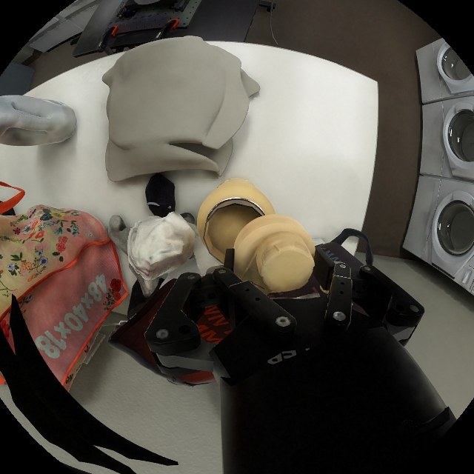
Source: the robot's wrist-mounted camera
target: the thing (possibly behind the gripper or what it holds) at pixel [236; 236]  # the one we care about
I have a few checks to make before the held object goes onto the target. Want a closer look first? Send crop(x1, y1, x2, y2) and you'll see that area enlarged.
crop(140, 130, 350, 340)
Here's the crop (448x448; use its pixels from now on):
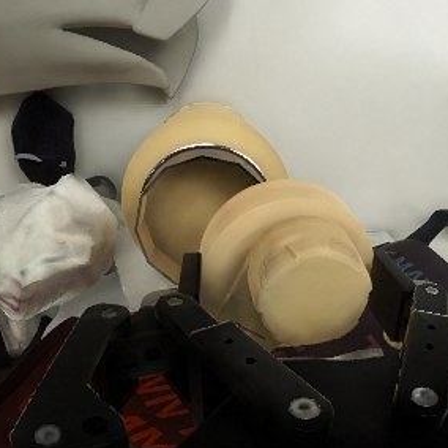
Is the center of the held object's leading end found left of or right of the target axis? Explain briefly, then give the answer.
Leading end at (280, 255), target at (206, 227)
Gap along the axis ≈ 11.2 mm
Pushed straight on, it lands at (276, 245)
Its miss has a component of 65.5 px right
Scale that way ≈ 2.26 px/mm
Offset = 65.5 / 2.26 = 29.0 mm
Final answer: Right
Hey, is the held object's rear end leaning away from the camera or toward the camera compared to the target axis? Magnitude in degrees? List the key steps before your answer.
If it were straight, the held object would be seen about 25° from end-on
It's seen about 33° from end-on
Its rear end leans 33 - 25 = 8° away from the camera, so its leading end points toward the camera
Final answer: Away, 8°
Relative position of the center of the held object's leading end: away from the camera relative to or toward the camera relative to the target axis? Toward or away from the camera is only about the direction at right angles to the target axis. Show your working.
Leading end at (280, 255), target at (206, 227)
Gap along the axis ≈ 11.2 mm
Pushed straight on, it lands at (276, 245)
Its miss has a component of 33.3 px away from the camera
Scale that way ≈ 2.12 px/mm
Offset = 33.3 / 2.12 = 15.7 mm
Final answer: Away
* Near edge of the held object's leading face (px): (267, 179)
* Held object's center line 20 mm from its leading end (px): (289, 282)
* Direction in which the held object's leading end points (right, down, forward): [-0.02, -0.46, 0.89]
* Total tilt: 9°
